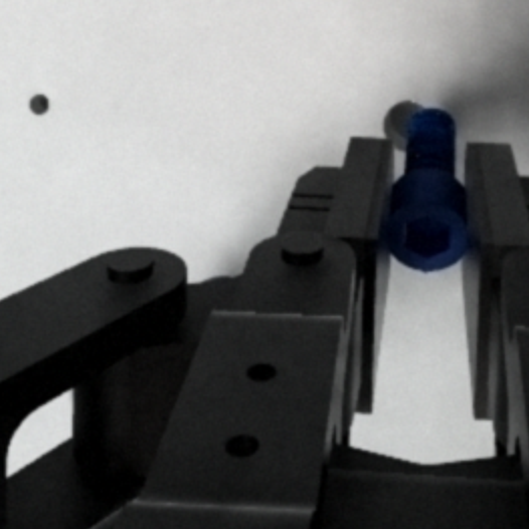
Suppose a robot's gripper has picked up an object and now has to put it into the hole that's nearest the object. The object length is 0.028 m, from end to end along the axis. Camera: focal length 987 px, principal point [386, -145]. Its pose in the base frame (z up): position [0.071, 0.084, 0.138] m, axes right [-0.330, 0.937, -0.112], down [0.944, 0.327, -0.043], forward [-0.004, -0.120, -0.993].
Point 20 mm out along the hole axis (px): [397, 155]

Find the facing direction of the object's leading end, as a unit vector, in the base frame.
[-0.33, -0.15, -0.93]
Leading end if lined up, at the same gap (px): [405, 133]

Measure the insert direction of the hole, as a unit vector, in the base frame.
[0.00, 0.00, -1.00]
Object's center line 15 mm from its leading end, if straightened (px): [425, 148]

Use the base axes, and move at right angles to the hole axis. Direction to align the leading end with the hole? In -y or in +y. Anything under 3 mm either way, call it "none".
-y
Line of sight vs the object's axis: 34°
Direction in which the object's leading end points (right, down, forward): [0.07, -0.32, 0.94]
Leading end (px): [431, 126]
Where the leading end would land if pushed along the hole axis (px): [433, 119]

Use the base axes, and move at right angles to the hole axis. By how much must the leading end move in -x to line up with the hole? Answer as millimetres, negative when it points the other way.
-2.8

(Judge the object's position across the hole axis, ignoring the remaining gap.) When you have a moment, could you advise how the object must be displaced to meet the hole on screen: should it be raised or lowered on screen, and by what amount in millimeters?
Lowered, 1.4 mm

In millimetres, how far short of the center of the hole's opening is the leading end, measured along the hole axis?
Can't tell exactly when looking along the axis: roughly 0 to 14 mm. A side view would settle it.
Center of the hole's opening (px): [408, 126]

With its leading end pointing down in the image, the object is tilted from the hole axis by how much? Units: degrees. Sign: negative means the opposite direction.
-21
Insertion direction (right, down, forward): [0.11, 0.04, 0.99]
